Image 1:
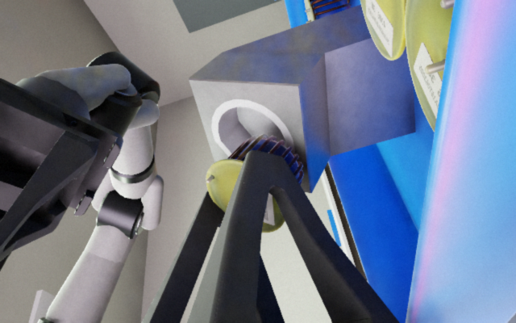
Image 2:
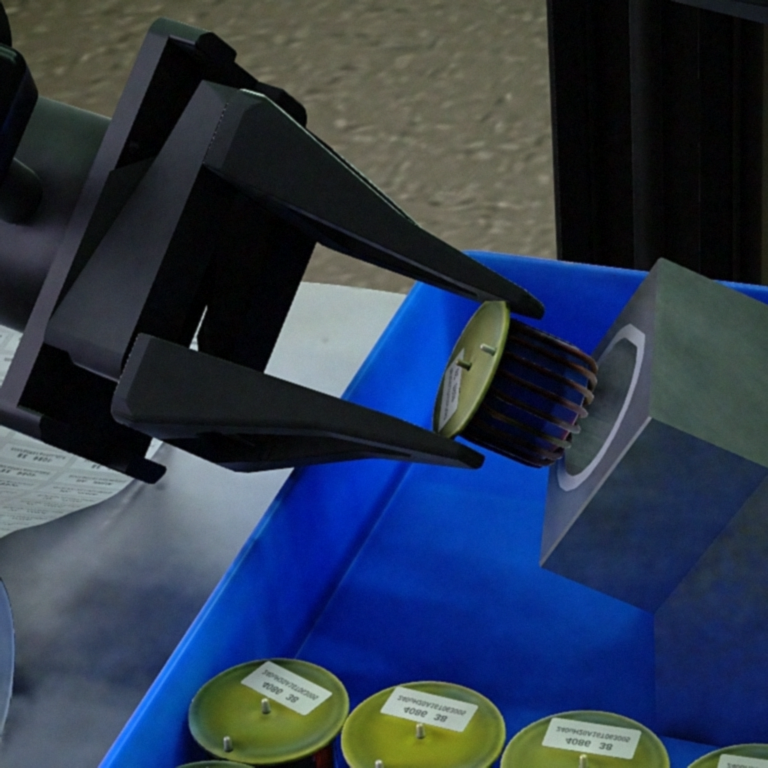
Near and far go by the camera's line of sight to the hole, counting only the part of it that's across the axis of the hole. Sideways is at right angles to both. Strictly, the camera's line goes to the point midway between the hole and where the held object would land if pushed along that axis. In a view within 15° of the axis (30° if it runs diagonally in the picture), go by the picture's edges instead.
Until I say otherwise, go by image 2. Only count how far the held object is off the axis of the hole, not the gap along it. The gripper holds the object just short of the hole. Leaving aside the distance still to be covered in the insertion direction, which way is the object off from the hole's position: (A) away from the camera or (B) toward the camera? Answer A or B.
A
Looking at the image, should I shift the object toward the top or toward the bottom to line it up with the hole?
Shift it toward the top of the image.
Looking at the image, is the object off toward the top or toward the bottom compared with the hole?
It's off toward the bottom of the image.
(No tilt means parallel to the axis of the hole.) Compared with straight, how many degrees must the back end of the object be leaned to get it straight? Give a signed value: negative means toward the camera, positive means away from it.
+3.4°
